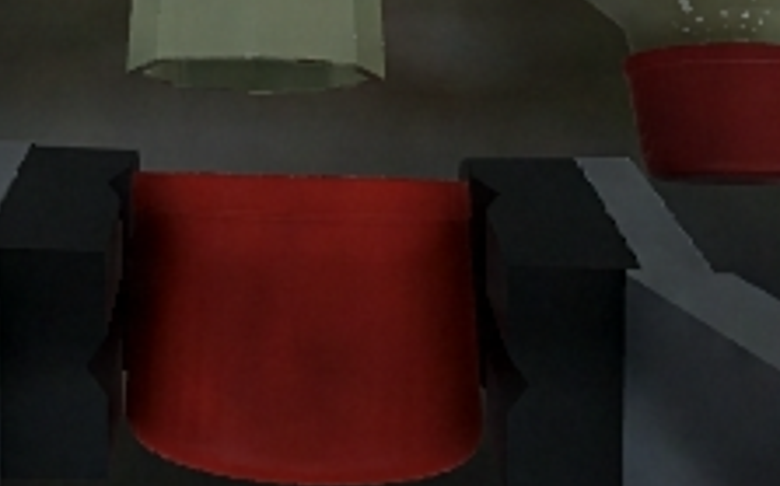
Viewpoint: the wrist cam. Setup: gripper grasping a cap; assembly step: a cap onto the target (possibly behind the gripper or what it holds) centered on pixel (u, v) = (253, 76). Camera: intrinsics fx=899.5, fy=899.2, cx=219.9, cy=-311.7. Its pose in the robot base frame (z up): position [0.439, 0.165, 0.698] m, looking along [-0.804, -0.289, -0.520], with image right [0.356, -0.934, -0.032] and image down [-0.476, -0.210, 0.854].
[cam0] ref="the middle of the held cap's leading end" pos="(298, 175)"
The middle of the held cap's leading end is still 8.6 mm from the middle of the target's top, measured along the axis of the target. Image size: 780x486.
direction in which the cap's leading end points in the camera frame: [0.02, -0.88, 0.47]
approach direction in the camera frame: [0.03, -0.85, 0.52]
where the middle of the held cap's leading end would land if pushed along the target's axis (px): (296, 74)
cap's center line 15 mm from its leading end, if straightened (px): (300, 379)

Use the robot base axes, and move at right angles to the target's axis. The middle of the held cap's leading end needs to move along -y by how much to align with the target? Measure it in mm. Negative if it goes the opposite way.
-3

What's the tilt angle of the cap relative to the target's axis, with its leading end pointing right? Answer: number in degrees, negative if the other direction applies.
0

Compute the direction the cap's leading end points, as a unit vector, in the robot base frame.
[0.05, 0.03, -1.00]

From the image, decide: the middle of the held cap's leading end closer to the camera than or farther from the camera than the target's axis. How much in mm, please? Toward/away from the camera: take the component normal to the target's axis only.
Hard to tell from this view: somewhere between 7 mm closer and 3 mm farther. A closer look or another angle would help.

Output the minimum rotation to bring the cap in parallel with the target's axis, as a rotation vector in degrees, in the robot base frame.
[-2, 3, 0]

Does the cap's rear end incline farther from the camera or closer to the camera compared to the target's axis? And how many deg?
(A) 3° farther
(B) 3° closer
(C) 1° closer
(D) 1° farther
A

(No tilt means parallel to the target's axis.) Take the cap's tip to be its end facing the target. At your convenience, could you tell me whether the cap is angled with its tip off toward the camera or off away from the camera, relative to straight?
Toward
